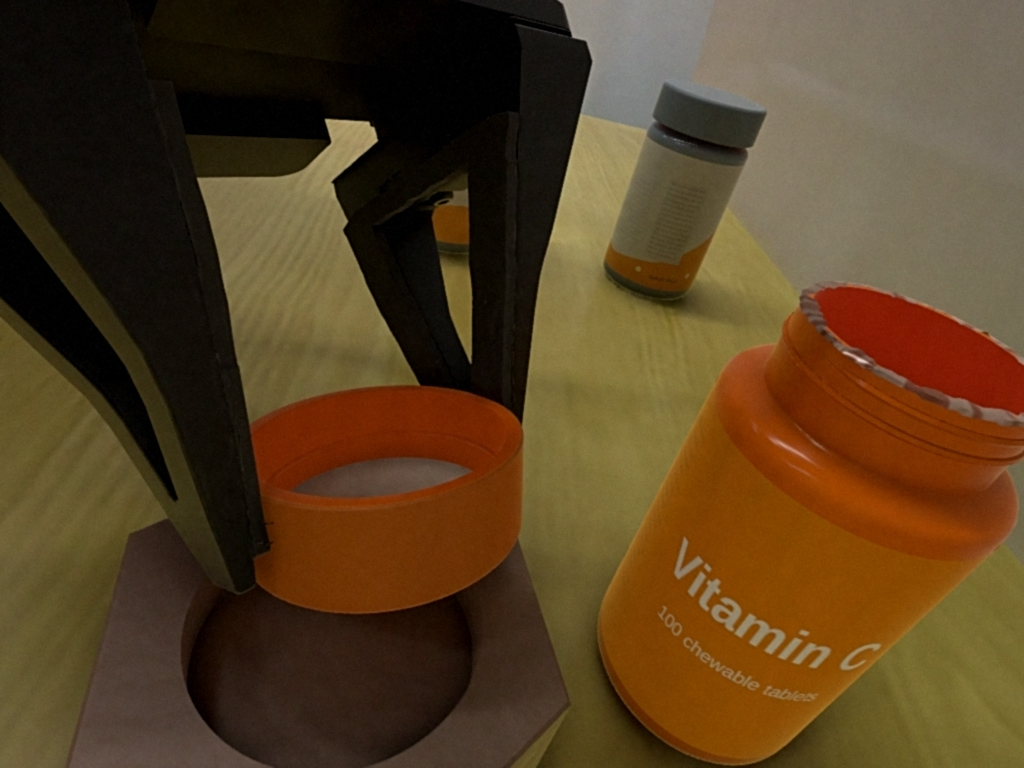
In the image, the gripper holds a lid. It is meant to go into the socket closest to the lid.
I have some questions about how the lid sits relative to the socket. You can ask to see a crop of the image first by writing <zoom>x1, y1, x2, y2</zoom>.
<zoom>60, 188, 640, 768</zoom>
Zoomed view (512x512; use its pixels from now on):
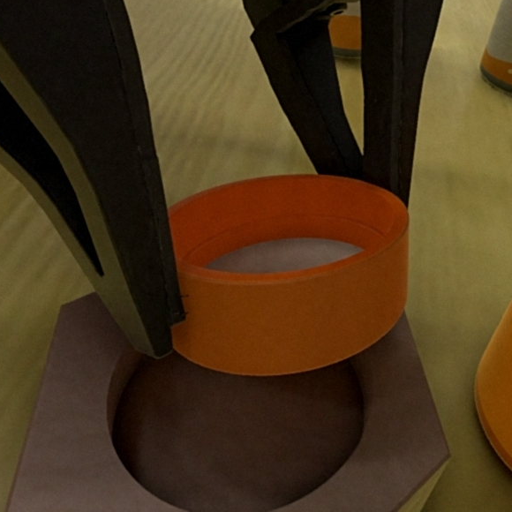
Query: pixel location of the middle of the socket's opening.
(249, 376)
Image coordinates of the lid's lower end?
(289, 297)
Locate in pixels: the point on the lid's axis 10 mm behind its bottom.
(285, 254)
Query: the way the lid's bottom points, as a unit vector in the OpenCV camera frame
[0.00, 0.94, 0.34]
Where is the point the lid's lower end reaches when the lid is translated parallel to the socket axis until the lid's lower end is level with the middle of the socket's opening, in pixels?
(284, 328)
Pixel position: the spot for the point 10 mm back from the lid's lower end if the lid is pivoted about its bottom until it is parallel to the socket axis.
(294, 264)
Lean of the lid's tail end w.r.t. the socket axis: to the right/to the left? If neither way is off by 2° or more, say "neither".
left
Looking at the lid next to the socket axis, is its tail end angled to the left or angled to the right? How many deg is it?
10° left
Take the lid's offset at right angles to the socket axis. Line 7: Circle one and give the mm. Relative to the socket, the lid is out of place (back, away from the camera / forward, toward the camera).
Back, away from the camera, 12.1 mm
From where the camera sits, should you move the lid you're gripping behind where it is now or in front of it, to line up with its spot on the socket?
In front
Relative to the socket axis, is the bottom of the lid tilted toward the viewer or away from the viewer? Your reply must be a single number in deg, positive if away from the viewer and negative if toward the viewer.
-18
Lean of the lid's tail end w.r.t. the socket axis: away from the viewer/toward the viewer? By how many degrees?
18° away
